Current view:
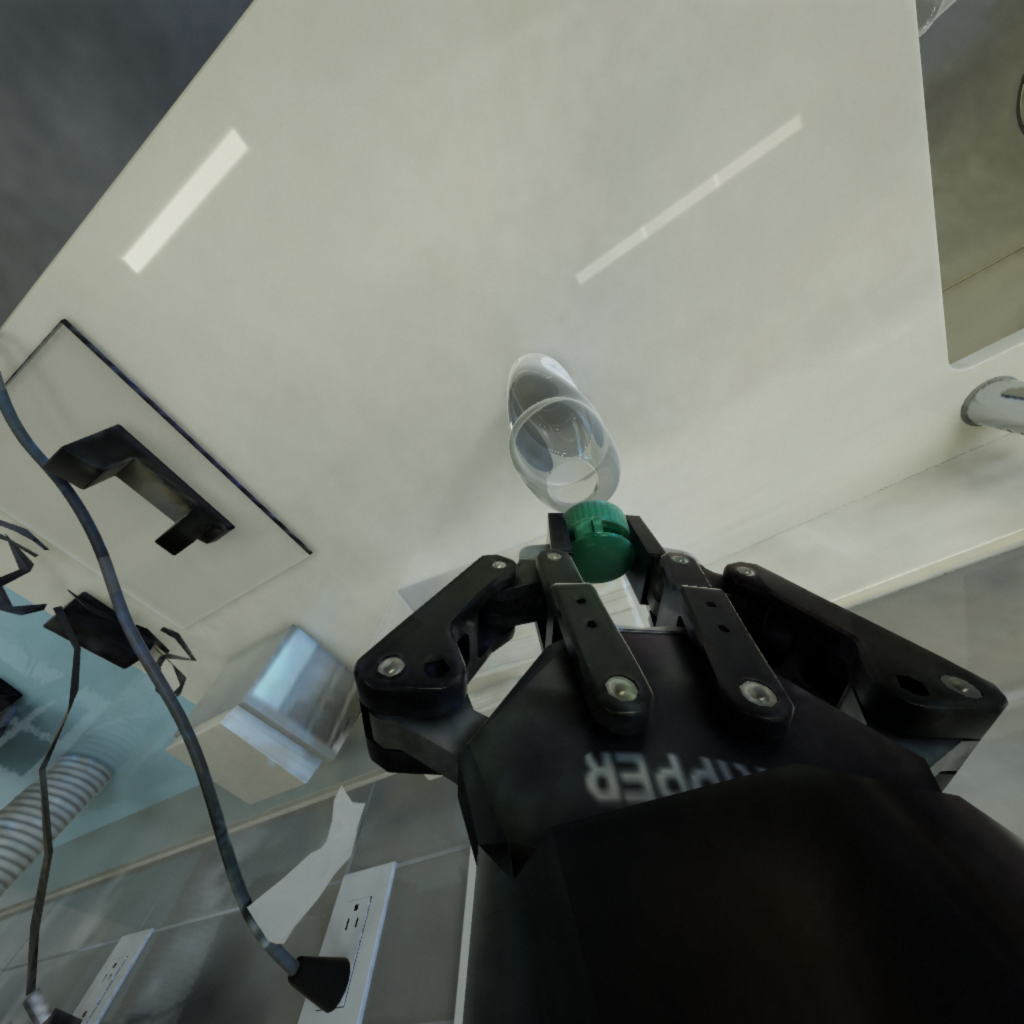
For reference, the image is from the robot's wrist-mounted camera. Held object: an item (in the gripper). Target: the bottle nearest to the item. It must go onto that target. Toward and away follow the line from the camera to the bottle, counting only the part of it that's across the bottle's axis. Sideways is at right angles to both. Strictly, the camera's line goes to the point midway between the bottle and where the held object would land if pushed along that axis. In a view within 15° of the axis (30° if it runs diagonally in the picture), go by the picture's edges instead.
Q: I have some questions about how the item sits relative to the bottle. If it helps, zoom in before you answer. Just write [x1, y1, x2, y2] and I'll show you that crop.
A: [500, 410, 680, 590]
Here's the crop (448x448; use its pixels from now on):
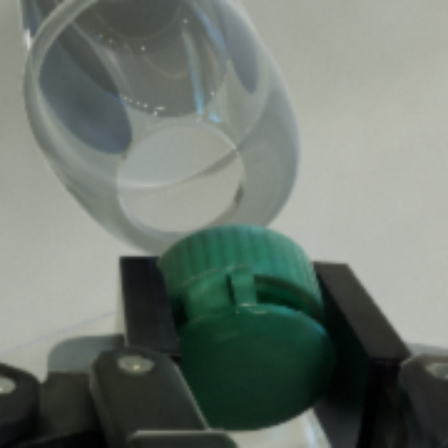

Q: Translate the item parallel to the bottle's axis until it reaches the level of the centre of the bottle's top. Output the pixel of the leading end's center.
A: [212, 240]

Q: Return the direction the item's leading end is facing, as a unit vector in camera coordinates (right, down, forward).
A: [0.03, -0.63, 0.77]

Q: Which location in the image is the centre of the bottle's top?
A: [178, 176]

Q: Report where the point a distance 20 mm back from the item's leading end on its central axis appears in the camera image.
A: [245, 372]

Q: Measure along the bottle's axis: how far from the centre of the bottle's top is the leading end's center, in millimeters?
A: 18.9 mm

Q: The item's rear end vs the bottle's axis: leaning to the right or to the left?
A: Left

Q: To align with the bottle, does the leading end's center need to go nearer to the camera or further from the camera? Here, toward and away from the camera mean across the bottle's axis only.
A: Nearer

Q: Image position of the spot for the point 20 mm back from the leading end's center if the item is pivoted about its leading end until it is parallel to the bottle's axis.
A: [249, 354]

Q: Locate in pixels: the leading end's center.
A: [228, 289]

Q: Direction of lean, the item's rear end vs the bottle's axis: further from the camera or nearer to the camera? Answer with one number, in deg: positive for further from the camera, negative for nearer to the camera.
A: 10

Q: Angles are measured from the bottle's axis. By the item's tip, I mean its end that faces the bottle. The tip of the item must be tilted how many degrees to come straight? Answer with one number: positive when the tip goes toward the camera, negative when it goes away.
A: -10°
